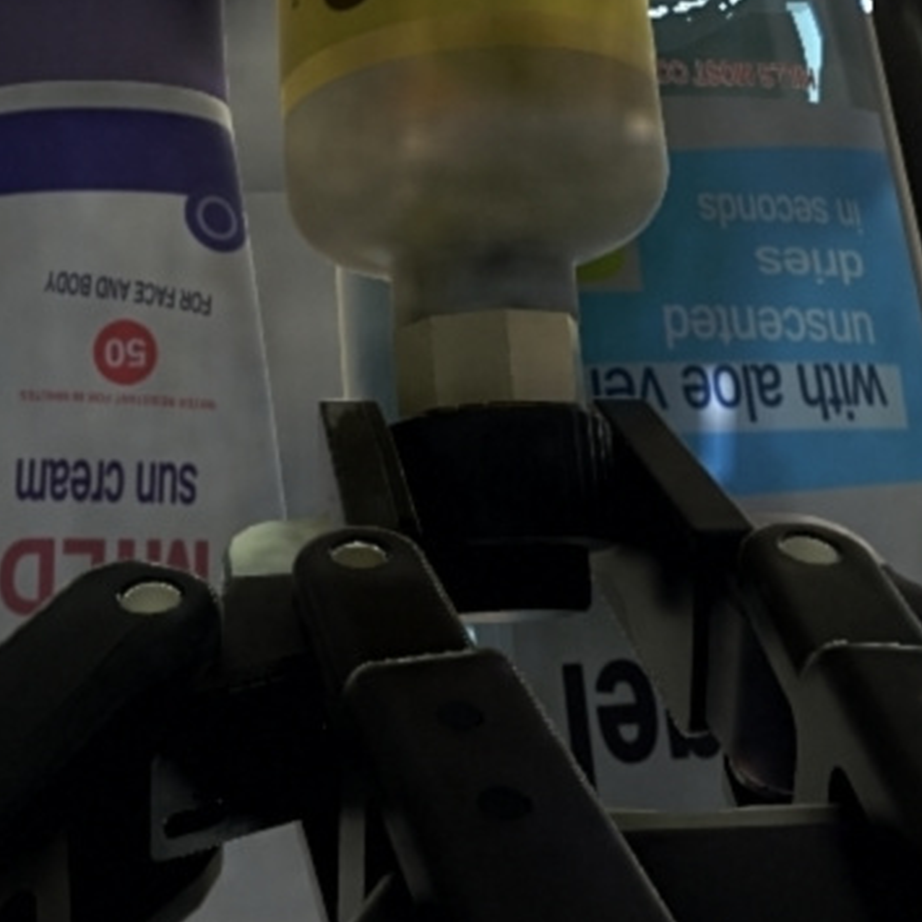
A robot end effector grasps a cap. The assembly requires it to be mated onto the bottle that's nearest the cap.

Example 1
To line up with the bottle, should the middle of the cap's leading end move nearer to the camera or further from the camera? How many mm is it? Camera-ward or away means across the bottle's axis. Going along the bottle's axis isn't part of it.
Further, 0.2 mm
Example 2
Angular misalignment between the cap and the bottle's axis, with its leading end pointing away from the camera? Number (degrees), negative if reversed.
3
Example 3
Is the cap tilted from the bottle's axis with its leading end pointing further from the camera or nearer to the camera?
Further
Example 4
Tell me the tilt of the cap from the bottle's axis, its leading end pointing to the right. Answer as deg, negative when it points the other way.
0
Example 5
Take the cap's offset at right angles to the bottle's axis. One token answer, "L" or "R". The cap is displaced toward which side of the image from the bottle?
L
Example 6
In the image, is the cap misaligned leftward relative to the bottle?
Yes
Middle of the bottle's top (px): (493, 415)
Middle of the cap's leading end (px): (488, 430)
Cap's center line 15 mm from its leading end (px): (501, 564)
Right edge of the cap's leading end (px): (609, 423)
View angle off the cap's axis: 79 degrees
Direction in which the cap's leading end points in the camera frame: [-0.03, -0.92, 0.38]
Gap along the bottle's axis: 1.8 mm
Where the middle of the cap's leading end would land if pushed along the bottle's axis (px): (487, 415)
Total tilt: 3 degrees
